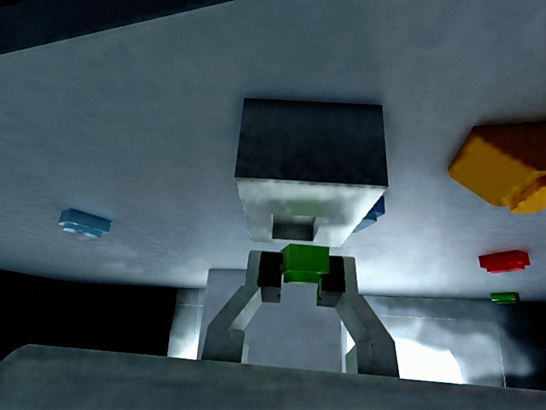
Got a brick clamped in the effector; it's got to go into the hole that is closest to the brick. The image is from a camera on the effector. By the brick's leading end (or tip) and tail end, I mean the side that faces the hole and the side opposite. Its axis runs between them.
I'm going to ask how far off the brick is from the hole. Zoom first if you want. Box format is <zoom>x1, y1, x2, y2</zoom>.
<zoom>240, 160, 370, 290</zoom>
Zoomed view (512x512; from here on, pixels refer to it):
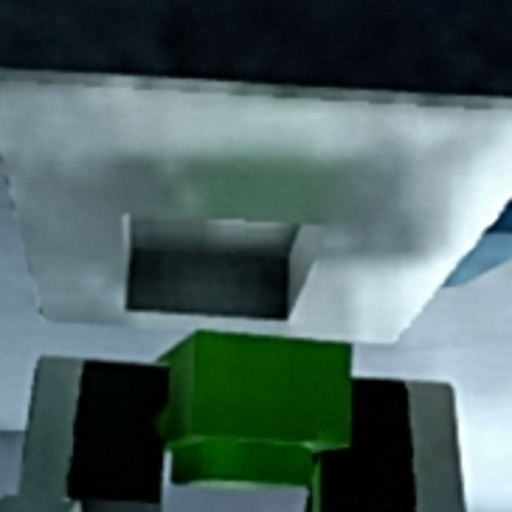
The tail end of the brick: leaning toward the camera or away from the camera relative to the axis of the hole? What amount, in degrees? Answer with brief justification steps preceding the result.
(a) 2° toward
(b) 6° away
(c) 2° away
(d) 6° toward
Leading end at [240, 354]
10 mm back along its center line: [236, 446]
If it were straight, that would be at [236, 445]
The difference has a component of 1.7 px away from the camera
At about 1.58 px/mm, that's 1.7 / 1.58 = 1.1 mm
Its tail end leans asin(1.1 / 10) = 6° that way, so its leading end points toward the camera
=> b
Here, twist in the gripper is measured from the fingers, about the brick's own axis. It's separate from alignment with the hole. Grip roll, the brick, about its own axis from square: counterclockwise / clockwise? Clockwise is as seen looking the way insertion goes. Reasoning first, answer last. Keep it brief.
Across its leading end, its midline runs from [168, 348] to [310, 360]
Square in the fingers, that would run from [167, 350] to [312, 359]
So it's rolled about 10° clockwise
=> clockwise
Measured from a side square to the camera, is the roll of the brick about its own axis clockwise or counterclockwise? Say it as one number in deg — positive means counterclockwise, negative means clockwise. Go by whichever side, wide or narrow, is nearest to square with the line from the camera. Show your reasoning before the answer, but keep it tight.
Across its leading end, its midline runs from [168, 348] to [310, 360]
Square to the camera, that would run from [167, 351] to [313, 358]
So it's rolled about 13° clockwise
=> -13
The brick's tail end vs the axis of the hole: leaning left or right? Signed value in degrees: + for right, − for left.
0
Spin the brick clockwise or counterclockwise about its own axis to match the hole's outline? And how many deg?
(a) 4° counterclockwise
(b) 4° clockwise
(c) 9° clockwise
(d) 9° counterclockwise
d
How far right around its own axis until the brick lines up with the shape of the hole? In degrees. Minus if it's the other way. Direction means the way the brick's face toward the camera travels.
-9
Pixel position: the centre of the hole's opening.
[215, 274]
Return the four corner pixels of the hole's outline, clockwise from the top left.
[122, 213], [330, 226], [287, 321], [124, 311]
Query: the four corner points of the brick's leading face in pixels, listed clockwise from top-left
[146, 365], [196, 328], [355, 342], [274, 375]
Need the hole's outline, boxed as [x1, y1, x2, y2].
[122, 213, 330, 321]
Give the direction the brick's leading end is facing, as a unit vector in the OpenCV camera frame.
[0.06, -0.96, 0.27]
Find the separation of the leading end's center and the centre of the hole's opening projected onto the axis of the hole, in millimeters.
8.8 mm
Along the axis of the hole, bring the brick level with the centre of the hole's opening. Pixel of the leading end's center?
[242, 279]
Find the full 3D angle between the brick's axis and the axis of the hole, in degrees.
6°
